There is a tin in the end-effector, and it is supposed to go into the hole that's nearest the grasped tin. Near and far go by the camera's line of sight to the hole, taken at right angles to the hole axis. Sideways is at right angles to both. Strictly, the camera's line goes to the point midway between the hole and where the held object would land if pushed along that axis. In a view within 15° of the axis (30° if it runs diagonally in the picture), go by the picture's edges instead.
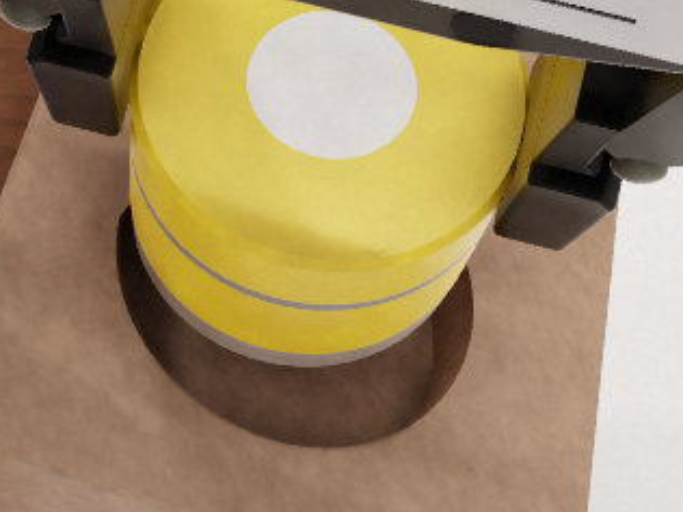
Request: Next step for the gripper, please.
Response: Swing the tin's tail end 9 deg right and 11 deg to the far side, pivoting on its leading end. Shift the tin 4.1 mm right. Then guide it straight in.
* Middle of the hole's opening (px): (300, 269)
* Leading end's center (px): (299, 209)
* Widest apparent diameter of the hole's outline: 378 px
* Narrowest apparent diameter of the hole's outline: 311 px
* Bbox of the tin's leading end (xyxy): [132, 66, 465, 367]
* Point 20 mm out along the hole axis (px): (366, 181)
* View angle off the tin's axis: 27 deg
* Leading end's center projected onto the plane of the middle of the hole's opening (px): (279, 239)
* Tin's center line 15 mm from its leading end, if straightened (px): (348, 137)
